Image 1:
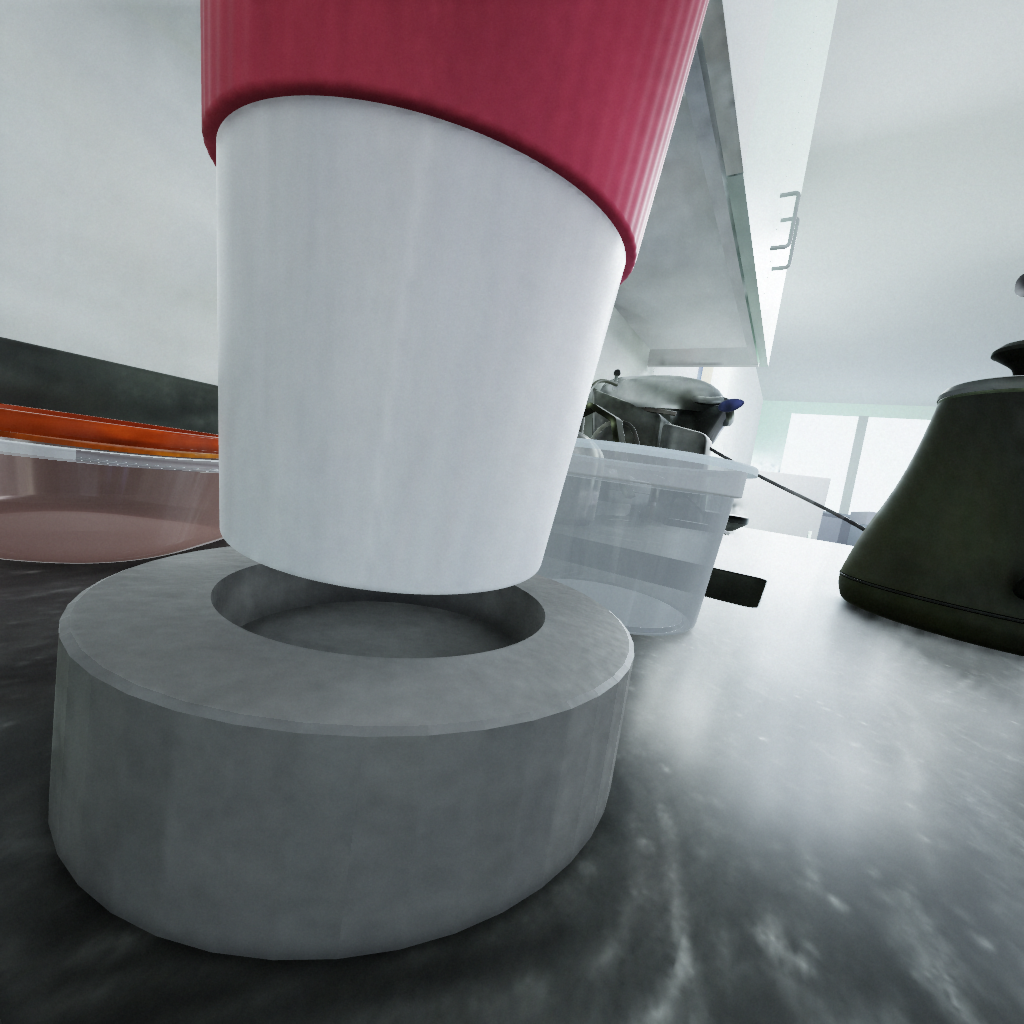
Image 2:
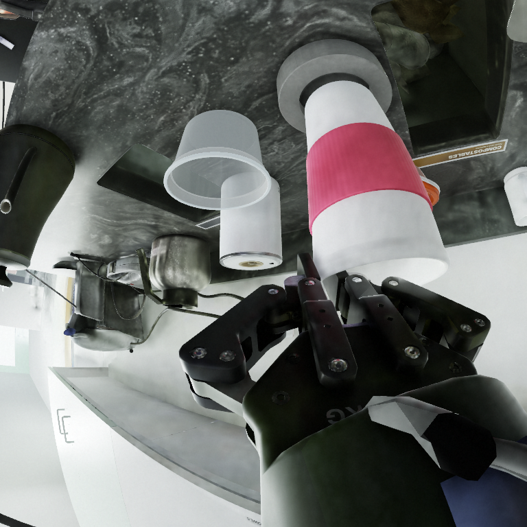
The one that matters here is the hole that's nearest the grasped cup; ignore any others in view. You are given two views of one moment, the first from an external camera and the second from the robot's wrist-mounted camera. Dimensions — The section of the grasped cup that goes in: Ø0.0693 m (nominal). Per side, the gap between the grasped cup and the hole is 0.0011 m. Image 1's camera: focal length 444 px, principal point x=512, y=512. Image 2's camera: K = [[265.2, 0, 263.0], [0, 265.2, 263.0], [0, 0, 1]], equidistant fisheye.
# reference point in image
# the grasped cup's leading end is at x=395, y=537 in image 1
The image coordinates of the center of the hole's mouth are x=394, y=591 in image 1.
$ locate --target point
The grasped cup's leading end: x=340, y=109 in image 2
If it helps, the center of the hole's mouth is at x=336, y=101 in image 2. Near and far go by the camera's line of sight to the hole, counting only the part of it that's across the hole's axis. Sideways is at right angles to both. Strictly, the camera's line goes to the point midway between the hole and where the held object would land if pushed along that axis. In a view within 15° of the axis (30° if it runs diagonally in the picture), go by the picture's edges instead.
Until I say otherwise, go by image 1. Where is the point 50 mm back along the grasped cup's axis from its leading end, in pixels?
x=428, y=308

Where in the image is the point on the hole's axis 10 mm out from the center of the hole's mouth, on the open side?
x=399, y=549

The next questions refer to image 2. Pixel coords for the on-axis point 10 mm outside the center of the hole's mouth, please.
x=338, y=108

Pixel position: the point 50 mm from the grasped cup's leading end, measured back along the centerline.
x=353, y=147

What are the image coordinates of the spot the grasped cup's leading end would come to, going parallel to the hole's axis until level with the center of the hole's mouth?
x=338, y=101

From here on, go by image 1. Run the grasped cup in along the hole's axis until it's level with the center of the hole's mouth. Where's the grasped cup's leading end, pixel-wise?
x=388, y=592

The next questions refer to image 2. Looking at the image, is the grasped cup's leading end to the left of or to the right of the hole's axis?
right

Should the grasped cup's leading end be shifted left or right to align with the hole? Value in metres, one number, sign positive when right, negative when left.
-0.002

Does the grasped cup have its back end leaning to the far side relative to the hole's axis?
no

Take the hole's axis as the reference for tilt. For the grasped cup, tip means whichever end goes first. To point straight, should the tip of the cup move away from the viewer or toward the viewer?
toward

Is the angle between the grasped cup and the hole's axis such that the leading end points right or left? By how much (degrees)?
left, 2 degrees

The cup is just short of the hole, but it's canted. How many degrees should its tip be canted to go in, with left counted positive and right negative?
-2°

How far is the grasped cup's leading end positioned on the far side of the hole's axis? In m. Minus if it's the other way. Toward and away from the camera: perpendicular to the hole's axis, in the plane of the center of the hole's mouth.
0.000

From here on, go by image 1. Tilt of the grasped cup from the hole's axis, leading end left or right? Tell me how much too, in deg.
left, 1 degree

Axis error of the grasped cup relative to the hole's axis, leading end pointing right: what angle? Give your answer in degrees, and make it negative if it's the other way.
-1

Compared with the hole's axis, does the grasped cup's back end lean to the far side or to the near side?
near side

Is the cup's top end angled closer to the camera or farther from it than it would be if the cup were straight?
It's angled closer to the camera.
